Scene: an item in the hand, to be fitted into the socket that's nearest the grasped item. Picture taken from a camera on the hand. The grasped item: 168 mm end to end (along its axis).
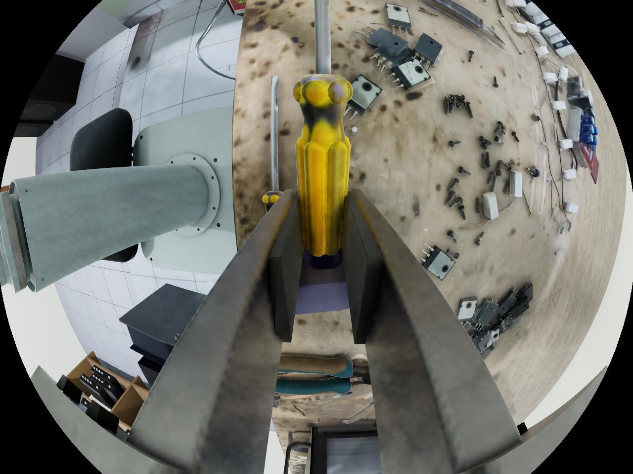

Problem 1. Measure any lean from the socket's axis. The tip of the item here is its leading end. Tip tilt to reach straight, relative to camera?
5° toward the camera.

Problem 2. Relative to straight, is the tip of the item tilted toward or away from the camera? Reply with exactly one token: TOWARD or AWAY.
AWAY

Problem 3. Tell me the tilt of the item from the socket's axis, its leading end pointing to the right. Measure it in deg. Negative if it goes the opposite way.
-1

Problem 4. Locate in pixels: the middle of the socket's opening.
(324, 254)

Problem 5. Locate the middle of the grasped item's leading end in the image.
(322, 246)

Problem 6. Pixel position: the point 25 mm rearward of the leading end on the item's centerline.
(322, 198)

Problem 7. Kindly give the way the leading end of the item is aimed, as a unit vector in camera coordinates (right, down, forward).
[0.01, 0.76, 0.65]

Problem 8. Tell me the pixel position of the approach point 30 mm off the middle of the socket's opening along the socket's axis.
(323, 194)

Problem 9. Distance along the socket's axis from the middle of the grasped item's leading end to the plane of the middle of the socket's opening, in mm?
3.7 mm

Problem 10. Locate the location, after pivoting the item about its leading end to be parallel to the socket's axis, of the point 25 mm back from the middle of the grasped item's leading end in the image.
(321, 196)

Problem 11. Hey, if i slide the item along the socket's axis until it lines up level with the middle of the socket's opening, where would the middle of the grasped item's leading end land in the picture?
(322, 252)
